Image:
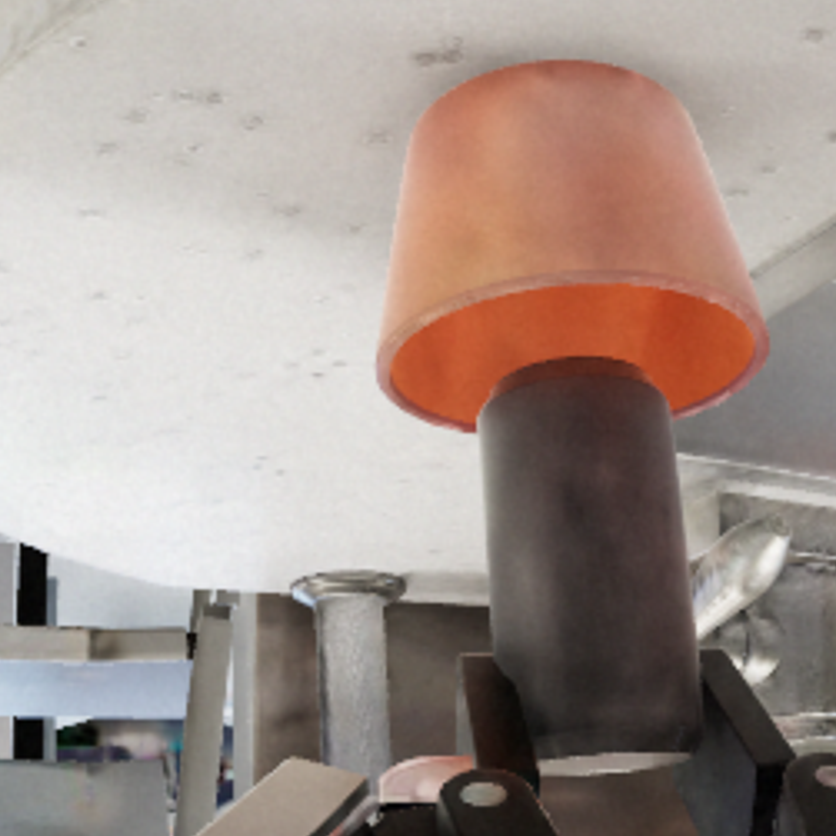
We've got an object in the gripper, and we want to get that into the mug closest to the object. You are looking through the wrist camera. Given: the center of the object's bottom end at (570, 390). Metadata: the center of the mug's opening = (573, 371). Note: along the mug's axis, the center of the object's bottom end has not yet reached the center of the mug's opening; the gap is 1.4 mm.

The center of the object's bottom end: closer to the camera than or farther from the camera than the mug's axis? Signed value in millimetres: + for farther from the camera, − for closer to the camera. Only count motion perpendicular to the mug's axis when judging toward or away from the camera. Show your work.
Leading end at (570, 390), mug at (573, 371)
Gap along the axis ≈ 1.4 mm
Pushed straight in, it lands at (570, 382)
Its miss has a component of 10.5 px farther from the camera
Scale that way ≈ 2.71 px/mm
Offset = 10.5 / 2.71 = 3.9 mm
Answer: 3.9
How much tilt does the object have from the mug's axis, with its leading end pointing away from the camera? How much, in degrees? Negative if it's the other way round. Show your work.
If it were straight, the object would be seen about 67° from end-on
It's seen about 66° from end-on
Its back end leans 67 - 66 = 1° closer to the camera, so its leading end points farther from the camera
Answer: 1
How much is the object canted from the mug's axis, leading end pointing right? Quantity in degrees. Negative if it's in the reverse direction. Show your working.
Leading end at (570, 390)
50 mm back along its center line: (602, 730)
If it were straight, that would be at (596, 731)
The difference has a component of 5.8 px right
At about 7.33 px/mm, that's 5.8 / 7.33 = 0.8 mm
Its back end leans asin(0.8 / 50) = 1° that way, so its leading end points left
Answer: -1
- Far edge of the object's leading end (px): (573, 423)
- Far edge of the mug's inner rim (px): (579, 435)
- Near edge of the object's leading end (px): (567, 354)
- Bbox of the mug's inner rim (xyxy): [391, 286, 754, 436]
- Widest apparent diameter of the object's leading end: 169 px
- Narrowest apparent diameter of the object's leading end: 69 px
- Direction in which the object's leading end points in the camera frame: [-0.05, -0.97, 0.24]
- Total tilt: 2°
